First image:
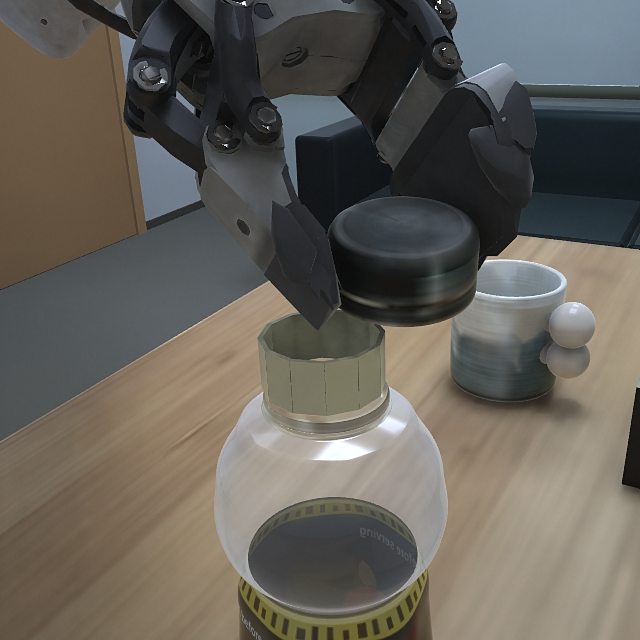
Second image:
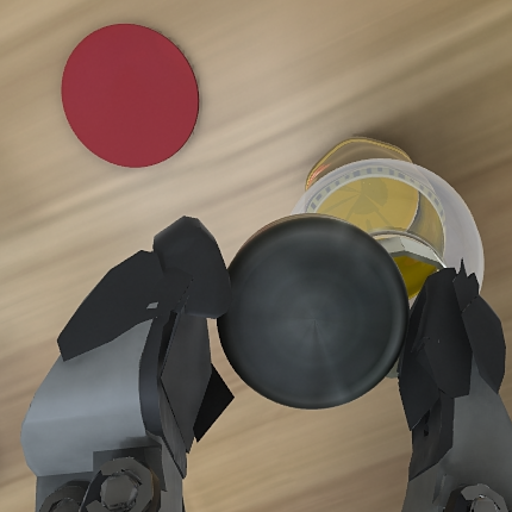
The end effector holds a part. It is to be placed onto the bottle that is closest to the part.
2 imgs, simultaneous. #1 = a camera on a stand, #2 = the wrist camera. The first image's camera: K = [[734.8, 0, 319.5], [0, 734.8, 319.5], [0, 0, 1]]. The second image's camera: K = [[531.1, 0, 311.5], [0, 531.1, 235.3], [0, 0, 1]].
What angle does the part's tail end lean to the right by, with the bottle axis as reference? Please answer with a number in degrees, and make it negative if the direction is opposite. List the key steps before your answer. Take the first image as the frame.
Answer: Leading end at (400, 286)
10 mm back along its center line: (401, 255)
If it were straight, that would be at (401, 252)
The difference has a component of 0.5 px to the right
At about 3.66 px/mm, that's 0.5 / 3.66 = 0.1 mm
Its tail end leans asin(0.1 / 10) = 1° that way, so its leading end points to the left
Final answer: 1
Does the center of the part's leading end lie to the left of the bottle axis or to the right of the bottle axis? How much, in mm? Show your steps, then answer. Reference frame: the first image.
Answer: Leading end at (400, 286), bottle at (321, 334)
Gap along the axis ≈ 10.7 mm
Pushed straight on, it lands at (400, 321)
Its miss has a component of 79.5 px to the right
Scale that way ≈ 3.53 px/mm
Offset = 79.5 / 3.53 = 22.5 mm
Final answer: Right, 22.5 mm
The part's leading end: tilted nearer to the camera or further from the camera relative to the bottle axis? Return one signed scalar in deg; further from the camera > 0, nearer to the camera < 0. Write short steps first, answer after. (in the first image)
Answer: Leading end at (400, 286)
10 mm back along its center line: (401, 255)
If it were straight, that would be at (401, 252)
The difference has a component of 2.1 px nearer to the camera
At about 1.21 px/mm, that's 2.1 / 1.21 = 1.7 mm
Its tail end leans asin(1.7 / 10) = 10° that way, so its leading end points further from the camera
Final answer: 10
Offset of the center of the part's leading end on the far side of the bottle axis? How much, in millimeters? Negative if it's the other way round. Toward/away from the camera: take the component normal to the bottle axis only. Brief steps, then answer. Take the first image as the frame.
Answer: The first image: leading end at (400, 286), bottle at (321, 334)
The second image: leading end at (310, 299), bottle at (397, 316)
Let g be the gap along the axis, d the offset away from the first image's camera, and s the offset to the right in the first image
s ≈ 22.5 mm
In the first image it looks 12.3 mm out along the axis: 0.9 g + 0.42 d - 0.03 s = 12.3
In the second image it looks -18.9 mm across the axis (right is positive): -0.83 d - 0.56 s = -18.9
Solving: g = 10.9 mm, d = 7.6 mm
Final answer: 7.6
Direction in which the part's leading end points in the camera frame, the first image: [0.04, 0.83, 0.56]
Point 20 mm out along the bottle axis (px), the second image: (407, 349)
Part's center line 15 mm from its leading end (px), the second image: (313, 313)
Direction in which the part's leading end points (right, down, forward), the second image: [-0.05, -0.09, 1.00]
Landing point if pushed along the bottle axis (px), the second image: (312, 285)
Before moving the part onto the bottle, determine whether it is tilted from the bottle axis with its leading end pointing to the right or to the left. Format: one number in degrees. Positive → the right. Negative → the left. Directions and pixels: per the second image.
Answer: -6
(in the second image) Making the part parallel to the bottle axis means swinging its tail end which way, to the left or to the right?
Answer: Left
